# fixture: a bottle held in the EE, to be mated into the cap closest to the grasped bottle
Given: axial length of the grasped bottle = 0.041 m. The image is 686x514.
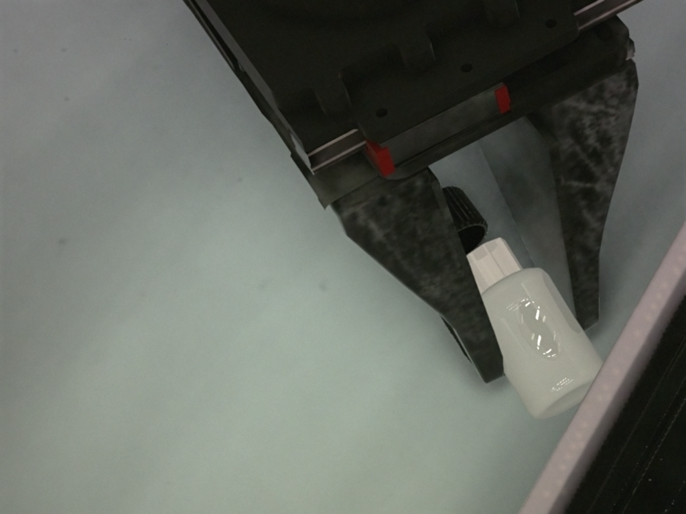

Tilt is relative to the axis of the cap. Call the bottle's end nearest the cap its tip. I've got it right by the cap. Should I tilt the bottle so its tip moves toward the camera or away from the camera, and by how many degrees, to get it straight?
Tip away from the camera, 9°
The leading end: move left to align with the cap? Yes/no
yes
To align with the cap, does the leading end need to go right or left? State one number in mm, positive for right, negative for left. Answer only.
-3.2
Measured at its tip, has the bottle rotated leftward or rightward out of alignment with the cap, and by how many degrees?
Rightward, 3°
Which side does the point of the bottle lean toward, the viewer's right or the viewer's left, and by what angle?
The viewer's right, 3°
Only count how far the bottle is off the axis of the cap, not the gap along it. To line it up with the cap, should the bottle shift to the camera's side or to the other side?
the other side
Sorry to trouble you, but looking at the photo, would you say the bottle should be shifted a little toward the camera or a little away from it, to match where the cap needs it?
away
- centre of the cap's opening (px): [460, 244]
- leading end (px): [482, 252]
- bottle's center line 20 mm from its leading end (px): [526, 322]
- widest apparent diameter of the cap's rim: 58 px
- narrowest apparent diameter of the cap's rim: 23 px
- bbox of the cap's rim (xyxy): [435, 225, 484, 262]
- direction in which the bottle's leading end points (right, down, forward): [-0.49, -0.82, 0.28]
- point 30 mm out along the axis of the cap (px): [527, 340]
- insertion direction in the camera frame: [-0.50, -0.75, 0.43]
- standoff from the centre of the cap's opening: 8.4 mm
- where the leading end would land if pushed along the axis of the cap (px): [463, 225]
